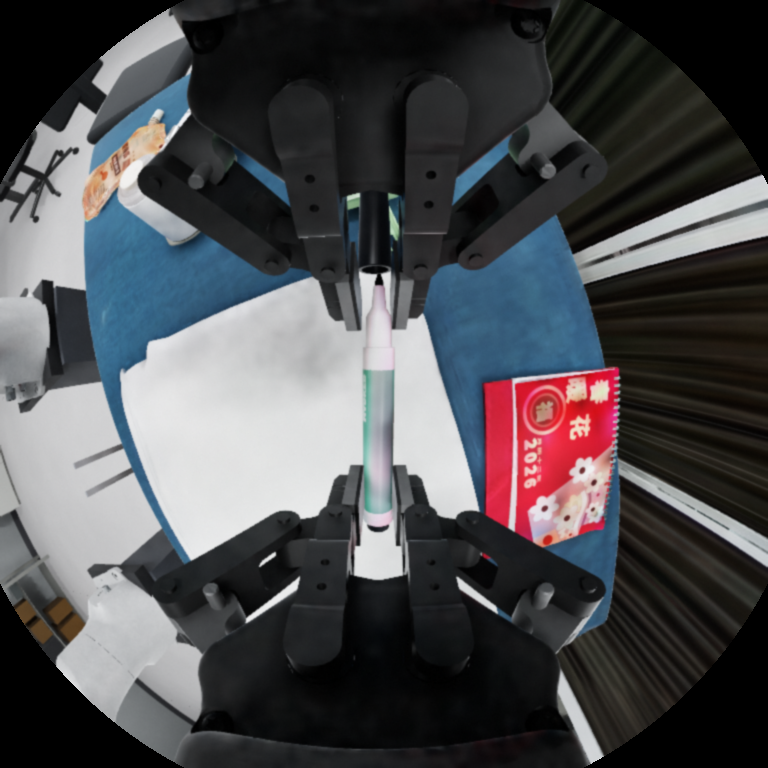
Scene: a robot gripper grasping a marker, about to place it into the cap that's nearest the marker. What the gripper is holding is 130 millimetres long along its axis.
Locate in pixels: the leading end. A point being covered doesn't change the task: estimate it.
(379, 273)

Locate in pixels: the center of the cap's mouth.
(375, 269)

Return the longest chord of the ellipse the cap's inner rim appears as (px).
27 px

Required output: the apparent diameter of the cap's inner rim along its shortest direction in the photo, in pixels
8 px

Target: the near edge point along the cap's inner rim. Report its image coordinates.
(374, 265)

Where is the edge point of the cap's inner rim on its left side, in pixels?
(361, 270)

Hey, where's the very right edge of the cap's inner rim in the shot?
(388, 269)

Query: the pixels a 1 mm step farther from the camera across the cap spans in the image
0.6

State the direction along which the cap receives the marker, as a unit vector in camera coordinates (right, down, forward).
[-0.02, -1.00, -0.09]

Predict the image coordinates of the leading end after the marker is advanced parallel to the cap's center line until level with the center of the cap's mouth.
(379, 269)

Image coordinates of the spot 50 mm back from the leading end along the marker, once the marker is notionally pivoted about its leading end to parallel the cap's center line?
(381, 382)

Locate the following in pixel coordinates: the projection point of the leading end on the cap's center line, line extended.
(375, 273)

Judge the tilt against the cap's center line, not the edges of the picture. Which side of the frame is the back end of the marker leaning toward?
Left

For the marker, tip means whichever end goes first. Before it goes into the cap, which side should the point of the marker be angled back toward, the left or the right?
It should be angled back toward the left.

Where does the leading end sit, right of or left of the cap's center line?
Right

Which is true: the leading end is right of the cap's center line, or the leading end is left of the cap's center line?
Right

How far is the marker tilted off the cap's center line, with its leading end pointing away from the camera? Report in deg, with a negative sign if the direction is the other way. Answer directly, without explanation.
-3.3

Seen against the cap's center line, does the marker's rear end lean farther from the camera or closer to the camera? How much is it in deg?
Farther, 3.3°
